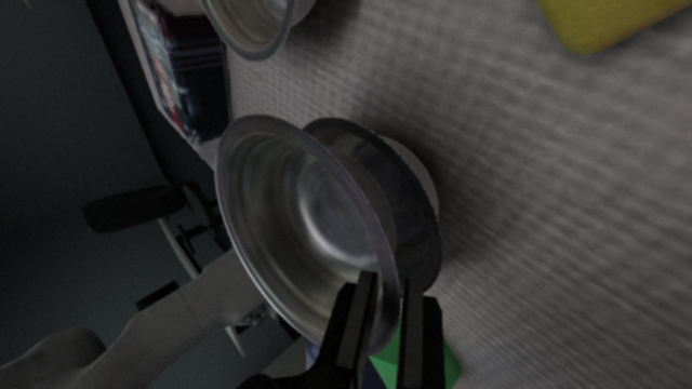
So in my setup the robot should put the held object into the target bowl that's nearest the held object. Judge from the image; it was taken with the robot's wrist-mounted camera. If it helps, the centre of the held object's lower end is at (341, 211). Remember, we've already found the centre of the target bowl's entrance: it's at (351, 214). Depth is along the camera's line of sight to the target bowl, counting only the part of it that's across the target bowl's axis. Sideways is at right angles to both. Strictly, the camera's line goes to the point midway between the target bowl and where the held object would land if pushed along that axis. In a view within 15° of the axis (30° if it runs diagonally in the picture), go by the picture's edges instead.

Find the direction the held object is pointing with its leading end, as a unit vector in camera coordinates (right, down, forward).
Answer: [0.63, -0.36, 0.69]

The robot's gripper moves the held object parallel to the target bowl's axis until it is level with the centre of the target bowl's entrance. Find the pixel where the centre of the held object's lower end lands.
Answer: (353, 203)

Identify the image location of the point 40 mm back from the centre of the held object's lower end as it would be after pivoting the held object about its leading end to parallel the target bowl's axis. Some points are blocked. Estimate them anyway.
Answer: (289, 245)

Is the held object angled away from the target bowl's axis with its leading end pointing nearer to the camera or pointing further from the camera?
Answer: further

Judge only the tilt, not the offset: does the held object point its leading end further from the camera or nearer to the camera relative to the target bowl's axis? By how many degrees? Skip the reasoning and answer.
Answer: further, 9 degrees

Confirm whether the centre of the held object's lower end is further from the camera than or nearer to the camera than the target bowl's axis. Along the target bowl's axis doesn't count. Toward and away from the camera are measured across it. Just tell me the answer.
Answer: nearer

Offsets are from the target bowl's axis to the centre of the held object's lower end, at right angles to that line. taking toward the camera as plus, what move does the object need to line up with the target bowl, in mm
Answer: -9.6 mm
